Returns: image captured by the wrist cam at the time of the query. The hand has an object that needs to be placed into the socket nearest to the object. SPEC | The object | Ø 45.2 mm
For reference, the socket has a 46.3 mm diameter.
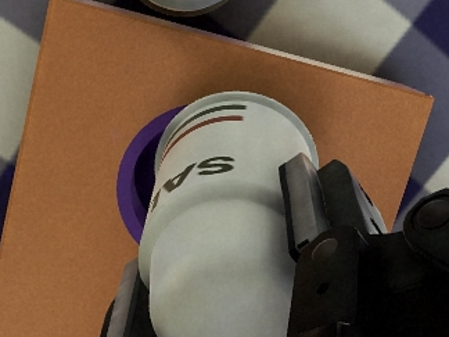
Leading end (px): [237, 167]
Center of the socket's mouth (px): [206, 190]
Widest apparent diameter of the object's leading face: 162 px
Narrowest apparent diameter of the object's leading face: 148 px
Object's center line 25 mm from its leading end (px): [234, 208]
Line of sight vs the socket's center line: 16°
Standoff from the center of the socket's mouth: 21 mm
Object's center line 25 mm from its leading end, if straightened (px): [246, 192]
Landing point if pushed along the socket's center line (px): [231, 151]
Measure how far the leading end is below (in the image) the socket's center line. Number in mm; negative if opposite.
-12
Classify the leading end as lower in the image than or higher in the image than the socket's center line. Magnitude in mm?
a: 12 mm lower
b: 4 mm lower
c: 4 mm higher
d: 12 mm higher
d
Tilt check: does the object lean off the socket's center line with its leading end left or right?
Right
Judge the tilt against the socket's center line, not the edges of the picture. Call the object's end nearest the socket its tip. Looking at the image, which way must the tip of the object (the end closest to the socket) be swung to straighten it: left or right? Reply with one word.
left
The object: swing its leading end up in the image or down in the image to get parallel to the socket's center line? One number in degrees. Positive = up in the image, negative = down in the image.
-9
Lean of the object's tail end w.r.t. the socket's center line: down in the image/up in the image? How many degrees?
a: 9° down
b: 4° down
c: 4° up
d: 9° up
a
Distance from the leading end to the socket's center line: 15 mm
